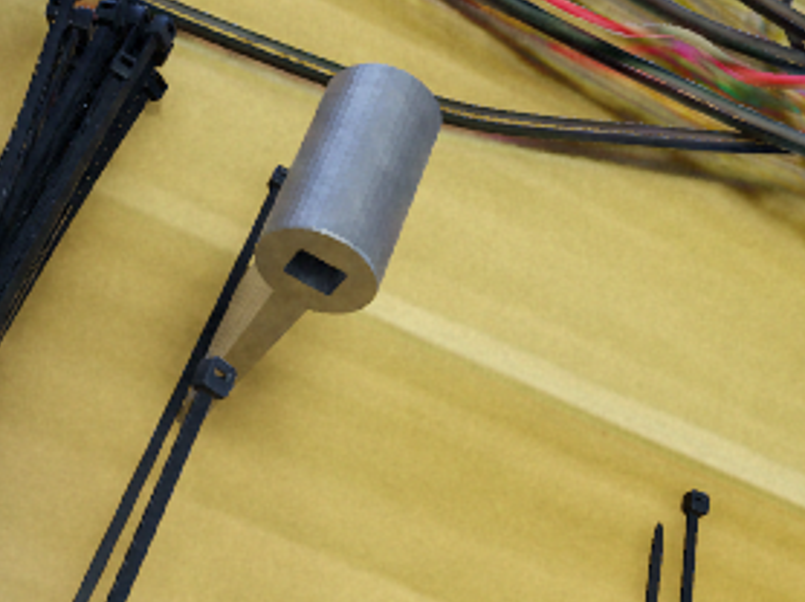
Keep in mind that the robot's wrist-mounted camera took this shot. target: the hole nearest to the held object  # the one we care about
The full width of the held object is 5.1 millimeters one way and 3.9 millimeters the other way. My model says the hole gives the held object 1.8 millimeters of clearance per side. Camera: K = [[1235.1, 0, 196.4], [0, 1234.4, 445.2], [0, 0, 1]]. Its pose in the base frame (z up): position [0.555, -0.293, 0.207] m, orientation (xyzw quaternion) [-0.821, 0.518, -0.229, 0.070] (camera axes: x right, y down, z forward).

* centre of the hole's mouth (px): x=314, y=272
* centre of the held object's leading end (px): x=220, y=363
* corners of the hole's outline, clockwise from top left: x=299, y=247, x=348, y=274, x=328, y=296, x=281, y=270
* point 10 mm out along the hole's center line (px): x=294, y=321
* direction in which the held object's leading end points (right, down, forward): [0.37, -0.87, 0.32]
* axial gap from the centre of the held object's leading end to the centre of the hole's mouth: 20.6 mm
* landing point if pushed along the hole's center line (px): x=265, y=261
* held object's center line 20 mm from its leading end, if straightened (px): x=172, y=472

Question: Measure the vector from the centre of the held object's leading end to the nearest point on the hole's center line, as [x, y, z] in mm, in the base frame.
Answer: [0.0, -7.4, 3.6]

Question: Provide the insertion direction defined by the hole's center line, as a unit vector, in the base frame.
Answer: [1.00, 0.00, 0.00]

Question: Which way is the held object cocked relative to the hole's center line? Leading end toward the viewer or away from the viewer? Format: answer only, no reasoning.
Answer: toward

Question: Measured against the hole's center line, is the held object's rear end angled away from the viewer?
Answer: yes

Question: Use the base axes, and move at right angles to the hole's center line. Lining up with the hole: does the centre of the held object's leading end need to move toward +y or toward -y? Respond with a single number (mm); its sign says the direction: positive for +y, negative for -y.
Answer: -7.4

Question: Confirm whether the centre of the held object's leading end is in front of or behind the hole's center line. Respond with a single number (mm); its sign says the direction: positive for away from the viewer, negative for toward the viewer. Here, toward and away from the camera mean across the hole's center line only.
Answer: 2.5

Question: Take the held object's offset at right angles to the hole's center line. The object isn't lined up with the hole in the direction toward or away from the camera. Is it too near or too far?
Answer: Too far

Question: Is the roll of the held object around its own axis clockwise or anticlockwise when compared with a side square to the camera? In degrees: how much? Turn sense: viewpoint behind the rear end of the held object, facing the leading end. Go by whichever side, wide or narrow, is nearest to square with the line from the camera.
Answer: Can't tell exactly from this view: somewhere between 41 degrees clockwise and 6 degrees clockwise. A closer look or another angle would help.

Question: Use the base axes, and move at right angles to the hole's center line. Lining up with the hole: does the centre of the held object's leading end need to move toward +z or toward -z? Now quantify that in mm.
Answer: +z, 3.6 mm

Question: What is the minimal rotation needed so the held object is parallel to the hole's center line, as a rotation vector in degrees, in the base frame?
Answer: [0, 8, -2]

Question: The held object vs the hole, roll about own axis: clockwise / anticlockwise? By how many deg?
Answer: Hard to tell from this view: probably between 43 degrees clockwise and 7 degrees clockwise. A closer look or another angle would help.
